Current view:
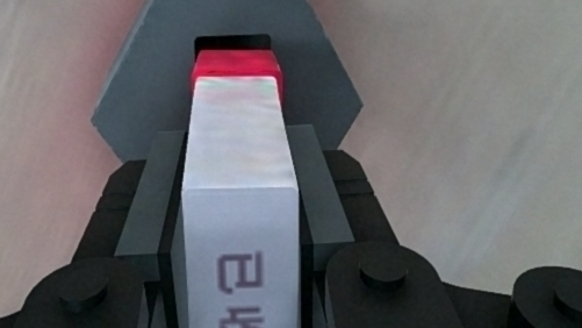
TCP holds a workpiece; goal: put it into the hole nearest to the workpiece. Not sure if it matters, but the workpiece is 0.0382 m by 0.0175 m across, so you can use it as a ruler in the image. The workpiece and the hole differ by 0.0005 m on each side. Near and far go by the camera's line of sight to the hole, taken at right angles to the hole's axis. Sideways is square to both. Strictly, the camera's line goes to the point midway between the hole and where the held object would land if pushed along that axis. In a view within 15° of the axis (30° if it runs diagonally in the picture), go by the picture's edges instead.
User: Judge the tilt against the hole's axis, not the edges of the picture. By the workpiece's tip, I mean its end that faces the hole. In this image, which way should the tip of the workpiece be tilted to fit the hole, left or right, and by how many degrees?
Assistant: Left, 7 degrees

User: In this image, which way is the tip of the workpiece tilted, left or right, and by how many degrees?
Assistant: Right, 7 degrees

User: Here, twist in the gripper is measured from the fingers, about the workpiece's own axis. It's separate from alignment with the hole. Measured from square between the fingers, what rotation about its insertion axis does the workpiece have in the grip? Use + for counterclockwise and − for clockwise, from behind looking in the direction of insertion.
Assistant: -2°

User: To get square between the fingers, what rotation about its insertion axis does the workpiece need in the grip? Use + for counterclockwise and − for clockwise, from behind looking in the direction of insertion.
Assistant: 2°

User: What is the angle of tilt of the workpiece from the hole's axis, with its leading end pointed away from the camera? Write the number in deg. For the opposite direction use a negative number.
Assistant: 3

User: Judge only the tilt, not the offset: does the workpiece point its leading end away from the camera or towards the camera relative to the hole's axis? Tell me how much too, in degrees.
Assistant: 3 degrees away

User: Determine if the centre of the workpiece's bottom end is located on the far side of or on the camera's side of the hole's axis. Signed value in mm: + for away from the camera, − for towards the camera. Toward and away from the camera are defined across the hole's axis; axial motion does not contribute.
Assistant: 2
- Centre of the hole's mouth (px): [234, 113]
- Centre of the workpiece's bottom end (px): [237, 127]
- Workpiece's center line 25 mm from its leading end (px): [238, 171]
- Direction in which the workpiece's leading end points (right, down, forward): [-0.07, -0.27, 0.96]
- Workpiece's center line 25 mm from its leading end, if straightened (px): [255, 171]
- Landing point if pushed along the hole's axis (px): [234, 121]
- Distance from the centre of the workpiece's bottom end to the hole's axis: 2 mm
